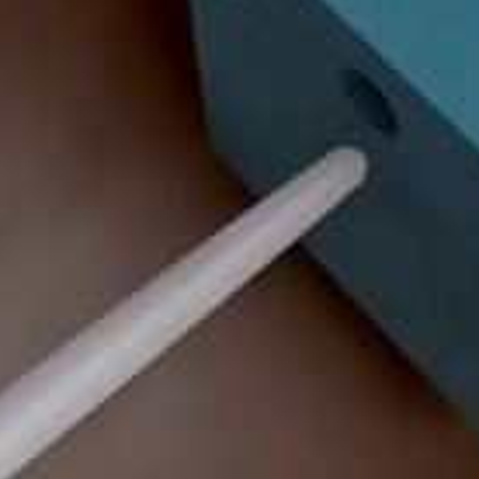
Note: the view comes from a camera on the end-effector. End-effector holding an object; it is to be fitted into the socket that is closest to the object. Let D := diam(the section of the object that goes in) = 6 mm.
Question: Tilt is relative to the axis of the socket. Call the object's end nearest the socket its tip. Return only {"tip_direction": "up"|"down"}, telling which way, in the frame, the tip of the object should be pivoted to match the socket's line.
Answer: {"tip_direction": "down"}
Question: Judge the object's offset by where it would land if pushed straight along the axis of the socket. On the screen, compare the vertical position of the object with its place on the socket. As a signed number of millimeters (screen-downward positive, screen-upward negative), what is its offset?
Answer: +3.9 mm
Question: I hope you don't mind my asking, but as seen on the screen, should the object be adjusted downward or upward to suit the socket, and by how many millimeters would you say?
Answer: Upward, 3.9 mm
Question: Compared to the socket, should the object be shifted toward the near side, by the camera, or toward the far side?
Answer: Toward the near side, 5.6 mm.
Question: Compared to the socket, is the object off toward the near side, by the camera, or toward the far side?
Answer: Toward the far side, 5.6 mm.
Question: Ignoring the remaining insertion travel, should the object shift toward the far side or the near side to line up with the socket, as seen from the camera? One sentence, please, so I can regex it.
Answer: It should shift toward the near side.
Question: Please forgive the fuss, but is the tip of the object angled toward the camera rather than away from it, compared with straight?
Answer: No
